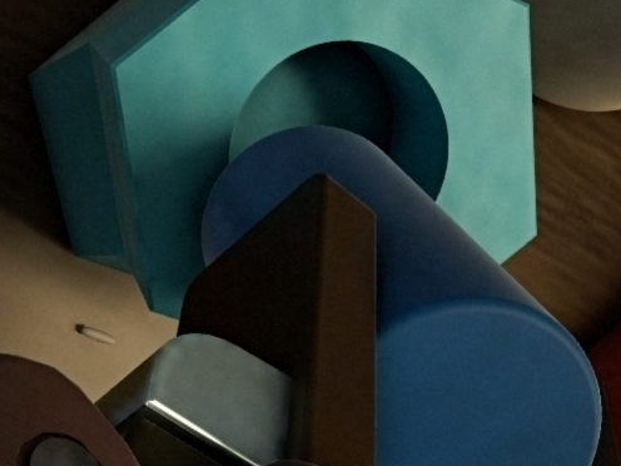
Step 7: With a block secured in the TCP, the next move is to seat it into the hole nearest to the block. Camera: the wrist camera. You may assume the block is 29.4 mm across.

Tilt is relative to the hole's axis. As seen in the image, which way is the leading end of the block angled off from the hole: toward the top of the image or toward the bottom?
top
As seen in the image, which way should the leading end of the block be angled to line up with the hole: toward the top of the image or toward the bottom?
bottom
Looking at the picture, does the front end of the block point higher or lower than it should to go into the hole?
higher
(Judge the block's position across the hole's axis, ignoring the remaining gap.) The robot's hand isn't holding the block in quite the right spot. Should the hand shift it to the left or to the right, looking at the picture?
It should shift it to the right.
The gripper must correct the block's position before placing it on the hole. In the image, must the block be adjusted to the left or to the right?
To the right
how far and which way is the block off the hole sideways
6.0 mm left
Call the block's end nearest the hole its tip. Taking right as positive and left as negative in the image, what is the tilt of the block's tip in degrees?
3.0°
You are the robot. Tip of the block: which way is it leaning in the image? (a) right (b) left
a
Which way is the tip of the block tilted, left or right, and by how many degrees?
Right, 3.0 degrees
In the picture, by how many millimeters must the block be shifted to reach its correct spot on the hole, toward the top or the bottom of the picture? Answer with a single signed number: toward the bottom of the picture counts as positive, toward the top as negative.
-8.8 mm
